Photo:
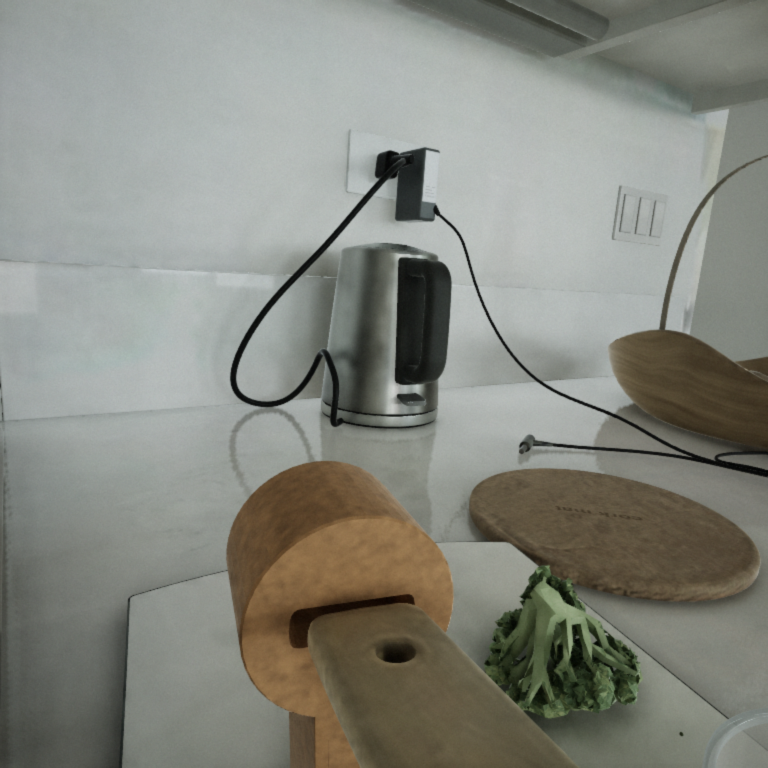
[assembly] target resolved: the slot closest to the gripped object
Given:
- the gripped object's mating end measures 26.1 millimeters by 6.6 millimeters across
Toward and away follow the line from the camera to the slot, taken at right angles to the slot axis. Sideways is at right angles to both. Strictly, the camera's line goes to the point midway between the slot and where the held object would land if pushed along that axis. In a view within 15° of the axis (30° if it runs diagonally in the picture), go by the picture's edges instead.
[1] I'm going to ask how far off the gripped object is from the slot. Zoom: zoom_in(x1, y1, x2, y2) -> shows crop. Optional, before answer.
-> zoom_in(190, 488, 470, 768)
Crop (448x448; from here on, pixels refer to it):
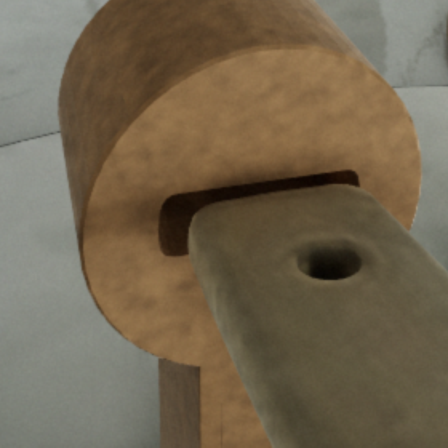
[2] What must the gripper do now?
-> Tilt the gripped object's tail end 5° left and 8° to the far side, pivoting on its leading end. Shift the gripped object 1 mm left and 2 mm to the far side. Then slide it straight in.
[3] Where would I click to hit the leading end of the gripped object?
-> (272, 210)
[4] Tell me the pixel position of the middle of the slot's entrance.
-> (262, 212)
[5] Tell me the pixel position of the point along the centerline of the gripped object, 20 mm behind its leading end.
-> (328, 288)
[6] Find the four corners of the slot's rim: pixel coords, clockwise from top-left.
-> (159, 196), (361, 167), (356, 227), (156, 260)
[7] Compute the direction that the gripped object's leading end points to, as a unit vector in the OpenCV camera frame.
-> [-0.35, -0.06, 0.93]
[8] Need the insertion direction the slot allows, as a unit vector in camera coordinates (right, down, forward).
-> [-0.33, -0.21, 0.92]
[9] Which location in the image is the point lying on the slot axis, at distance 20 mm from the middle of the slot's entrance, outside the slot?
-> (310, 312)
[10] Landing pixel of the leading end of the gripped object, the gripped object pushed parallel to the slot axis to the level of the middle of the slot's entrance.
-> (265, 194)
